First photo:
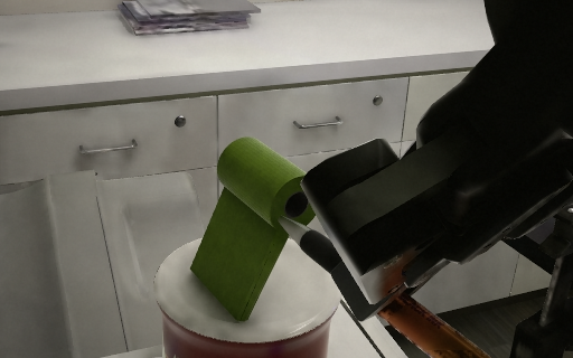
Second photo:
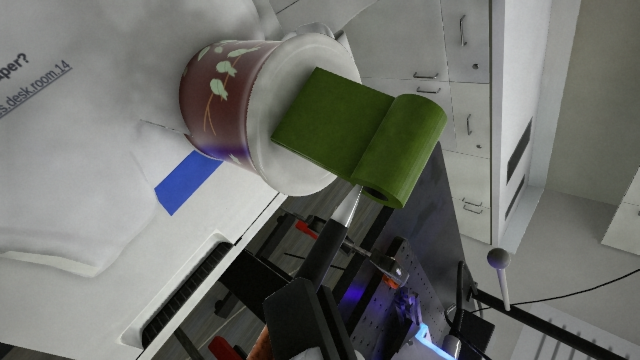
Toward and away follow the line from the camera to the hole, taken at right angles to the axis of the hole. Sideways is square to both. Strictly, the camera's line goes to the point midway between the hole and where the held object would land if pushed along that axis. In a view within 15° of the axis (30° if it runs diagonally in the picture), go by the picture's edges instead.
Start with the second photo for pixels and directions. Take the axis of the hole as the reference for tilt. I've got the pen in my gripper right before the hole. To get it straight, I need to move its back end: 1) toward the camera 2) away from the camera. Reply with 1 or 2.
1
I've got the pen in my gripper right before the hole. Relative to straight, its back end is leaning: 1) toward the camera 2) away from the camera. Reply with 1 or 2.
2
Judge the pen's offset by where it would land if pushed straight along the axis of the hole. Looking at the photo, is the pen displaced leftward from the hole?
Yes
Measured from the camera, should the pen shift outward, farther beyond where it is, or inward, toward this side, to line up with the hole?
Outward
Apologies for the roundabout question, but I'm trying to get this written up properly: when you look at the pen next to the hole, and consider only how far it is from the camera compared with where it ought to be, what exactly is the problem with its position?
It's too close to the camera
